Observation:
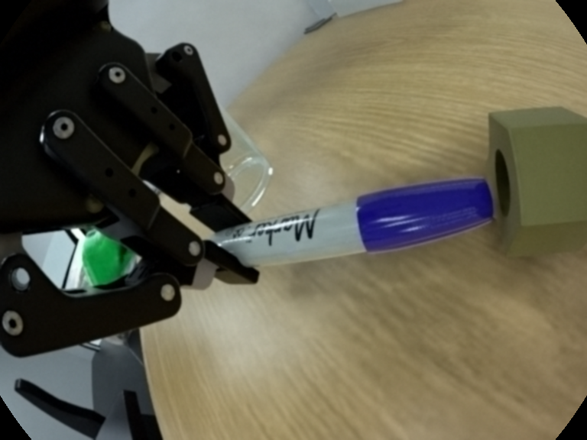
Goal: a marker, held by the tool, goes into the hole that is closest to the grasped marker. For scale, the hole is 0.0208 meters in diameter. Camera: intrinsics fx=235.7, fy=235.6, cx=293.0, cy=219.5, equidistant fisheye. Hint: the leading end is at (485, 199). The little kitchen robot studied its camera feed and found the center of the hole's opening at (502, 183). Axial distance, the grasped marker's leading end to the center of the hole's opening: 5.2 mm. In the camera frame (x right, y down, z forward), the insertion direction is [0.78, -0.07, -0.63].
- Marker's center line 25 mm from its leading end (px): (418, 214)
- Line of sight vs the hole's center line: 78°
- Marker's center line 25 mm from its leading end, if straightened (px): (418, 205)
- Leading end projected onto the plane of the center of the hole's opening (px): (499, 198)
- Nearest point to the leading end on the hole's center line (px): (487, 184)
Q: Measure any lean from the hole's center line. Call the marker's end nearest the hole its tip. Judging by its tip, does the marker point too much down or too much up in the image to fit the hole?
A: up
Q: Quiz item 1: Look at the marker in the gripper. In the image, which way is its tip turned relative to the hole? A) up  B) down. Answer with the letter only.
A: A
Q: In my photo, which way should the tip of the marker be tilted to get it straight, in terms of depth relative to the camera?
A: Toward the camera
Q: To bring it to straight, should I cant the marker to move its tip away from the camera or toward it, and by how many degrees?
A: Tip toward the camera, 10°
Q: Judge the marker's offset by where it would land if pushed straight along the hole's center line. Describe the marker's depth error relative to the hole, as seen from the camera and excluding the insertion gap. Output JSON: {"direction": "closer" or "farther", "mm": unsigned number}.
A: {"direction": "farther", "mm": 7.2}
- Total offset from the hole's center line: 8.6 mm
